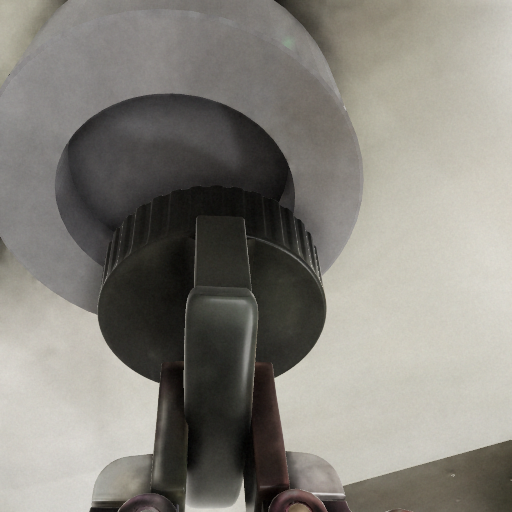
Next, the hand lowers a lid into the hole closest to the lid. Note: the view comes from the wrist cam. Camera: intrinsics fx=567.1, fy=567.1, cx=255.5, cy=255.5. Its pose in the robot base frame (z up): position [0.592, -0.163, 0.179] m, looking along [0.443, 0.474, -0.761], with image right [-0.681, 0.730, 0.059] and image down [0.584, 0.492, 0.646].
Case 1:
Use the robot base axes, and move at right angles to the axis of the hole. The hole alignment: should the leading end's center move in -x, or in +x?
-x

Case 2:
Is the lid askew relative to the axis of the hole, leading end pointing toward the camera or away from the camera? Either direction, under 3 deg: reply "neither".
neither

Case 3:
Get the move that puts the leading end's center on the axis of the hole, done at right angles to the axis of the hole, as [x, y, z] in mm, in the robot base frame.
[-13.0, -25.0, 0.0]

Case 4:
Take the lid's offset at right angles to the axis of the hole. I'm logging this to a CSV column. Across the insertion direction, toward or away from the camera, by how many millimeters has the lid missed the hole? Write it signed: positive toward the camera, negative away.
-25.5

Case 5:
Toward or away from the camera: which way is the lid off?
Away from the camera

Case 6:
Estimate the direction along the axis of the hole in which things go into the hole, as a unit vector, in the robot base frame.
[0.00, 0.00, -1.00]

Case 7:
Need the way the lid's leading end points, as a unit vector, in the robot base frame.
[0.02, 0.00, -1.00]

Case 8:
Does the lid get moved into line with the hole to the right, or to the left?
left

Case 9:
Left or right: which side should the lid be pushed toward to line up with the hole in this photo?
left

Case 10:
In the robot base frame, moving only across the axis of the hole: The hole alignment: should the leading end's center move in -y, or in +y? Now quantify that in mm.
-y, 25.0 mm

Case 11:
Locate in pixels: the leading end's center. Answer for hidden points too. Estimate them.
(213, 274)

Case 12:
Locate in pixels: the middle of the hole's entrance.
(177, 205)

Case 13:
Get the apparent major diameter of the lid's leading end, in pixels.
213 px

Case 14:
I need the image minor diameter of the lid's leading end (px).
161 px

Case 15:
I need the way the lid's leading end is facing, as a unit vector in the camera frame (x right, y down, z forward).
[-0.07, -0.63, 0.77]

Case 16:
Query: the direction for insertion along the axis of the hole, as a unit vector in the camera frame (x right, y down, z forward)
[-0.06, -0.65, 0.76]

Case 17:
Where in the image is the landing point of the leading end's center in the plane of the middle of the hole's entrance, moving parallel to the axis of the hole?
(213, 270)

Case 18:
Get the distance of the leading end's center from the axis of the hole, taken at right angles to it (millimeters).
28.2 mm
